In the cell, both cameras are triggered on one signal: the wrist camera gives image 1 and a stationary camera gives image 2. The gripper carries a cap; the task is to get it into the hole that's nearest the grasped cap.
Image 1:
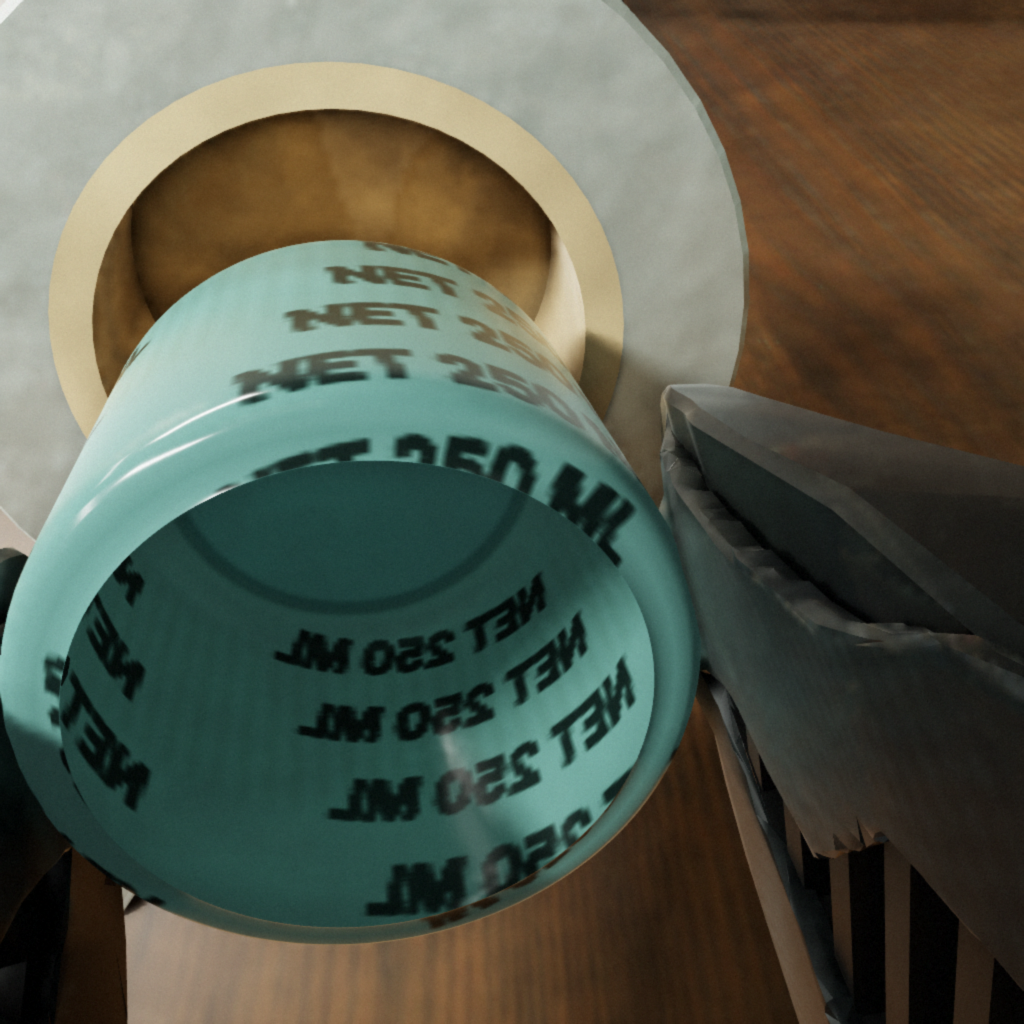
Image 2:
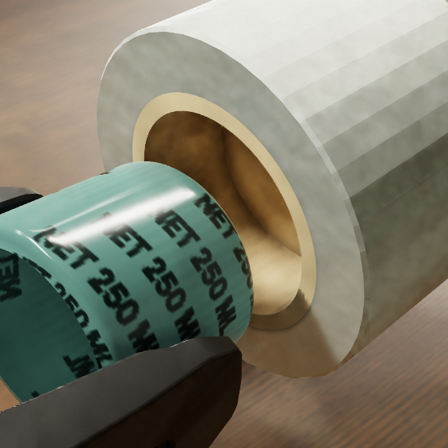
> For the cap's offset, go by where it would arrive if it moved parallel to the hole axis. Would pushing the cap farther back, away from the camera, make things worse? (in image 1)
Yes

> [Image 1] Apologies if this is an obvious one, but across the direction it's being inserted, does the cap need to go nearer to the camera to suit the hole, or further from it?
nearer

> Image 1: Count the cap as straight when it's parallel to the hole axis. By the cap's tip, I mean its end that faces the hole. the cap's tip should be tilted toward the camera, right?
yes

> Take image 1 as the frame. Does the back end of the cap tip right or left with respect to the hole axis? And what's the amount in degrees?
right, 2°

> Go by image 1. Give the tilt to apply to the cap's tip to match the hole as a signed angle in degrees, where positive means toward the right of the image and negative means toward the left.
+2°
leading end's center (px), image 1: x=351, y=457
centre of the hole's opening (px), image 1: x=346, y=355
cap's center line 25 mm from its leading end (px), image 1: x=366, y=679
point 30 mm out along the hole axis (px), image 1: x=346, y=642
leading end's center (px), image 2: x=182, y=254
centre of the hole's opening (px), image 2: x=218, y=217
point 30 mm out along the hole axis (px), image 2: x=55, y=316
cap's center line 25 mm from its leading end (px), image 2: x=51, y=330
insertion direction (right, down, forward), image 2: [0.65, -0.48, 0.59]
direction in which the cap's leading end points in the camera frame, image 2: [0.58, -0.43, 0.69]
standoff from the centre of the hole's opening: 6 mm
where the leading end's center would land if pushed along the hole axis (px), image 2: x=213, y=234
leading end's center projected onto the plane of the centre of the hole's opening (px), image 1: x=350, y=408

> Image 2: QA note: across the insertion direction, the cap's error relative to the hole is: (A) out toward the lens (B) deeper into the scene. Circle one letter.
B
